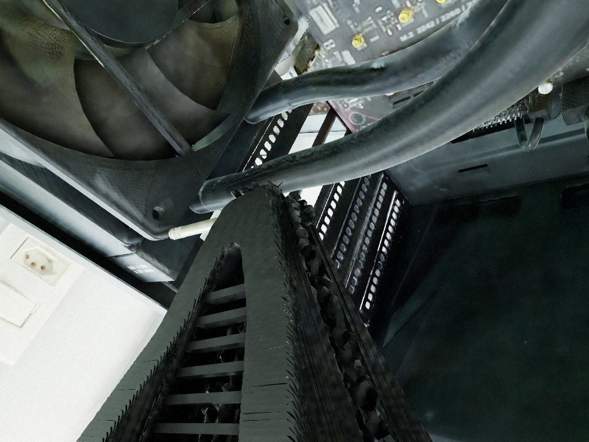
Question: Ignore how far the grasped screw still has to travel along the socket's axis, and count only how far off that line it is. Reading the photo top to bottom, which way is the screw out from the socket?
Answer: Toward the bottom
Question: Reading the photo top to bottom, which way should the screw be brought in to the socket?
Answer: Toward the top
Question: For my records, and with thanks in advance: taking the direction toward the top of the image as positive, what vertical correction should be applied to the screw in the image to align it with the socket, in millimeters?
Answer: +7.0 mm
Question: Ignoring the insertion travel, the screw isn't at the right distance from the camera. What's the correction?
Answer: Bring it closer to the camera.
